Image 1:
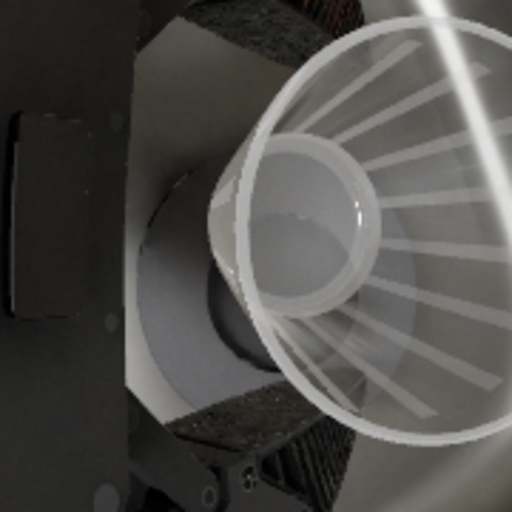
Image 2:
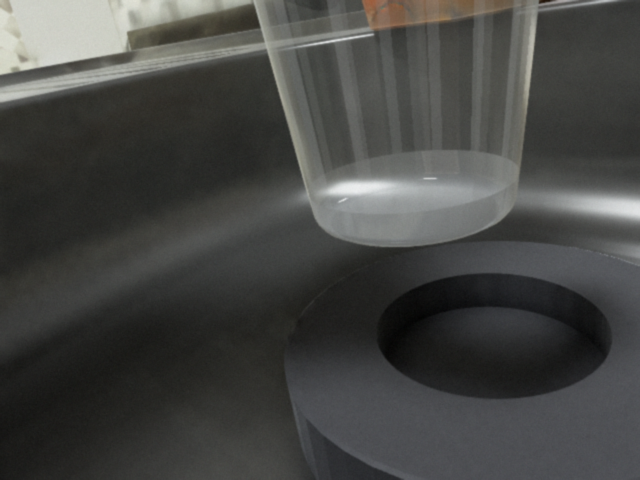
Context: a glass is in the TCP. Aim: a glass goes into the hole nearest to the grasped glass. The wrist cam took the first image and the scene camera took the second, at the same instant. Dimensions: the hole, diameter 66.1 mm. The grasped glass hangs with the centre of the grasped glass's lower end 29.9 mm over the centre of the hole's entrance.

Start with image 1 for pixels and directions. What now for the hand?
Shift the glass 5 mm to the right and 28 mm toward the bottom of the picture. Then push it straight in.
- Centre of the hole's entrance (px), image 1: (284, 294)
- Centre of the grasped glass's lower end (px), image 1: (289, 224)
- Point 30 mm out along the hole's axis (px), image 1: (303, 302)
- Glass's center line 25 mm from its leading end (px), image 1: (308, 225)
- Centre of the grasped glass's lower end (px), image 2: (412, 211)
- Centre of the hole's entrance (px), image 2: (486, 324)
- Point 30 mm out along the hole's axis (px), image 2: (481, 232)
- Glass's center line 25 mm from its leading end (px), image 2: (405, 135)
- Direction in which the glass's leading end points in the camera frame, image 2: [0.15, 0.92, 0.37]
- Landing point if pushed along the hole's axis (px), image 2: (420, 292)
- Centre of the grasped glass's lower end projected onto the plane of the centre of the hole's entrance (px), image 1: (272, 223)
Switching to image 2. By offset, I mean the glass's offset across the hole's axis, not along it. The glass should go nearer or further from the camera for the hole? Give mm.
Nearer, 21 mm.
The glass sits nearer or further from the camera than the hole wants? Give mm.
Further, 21 mm.
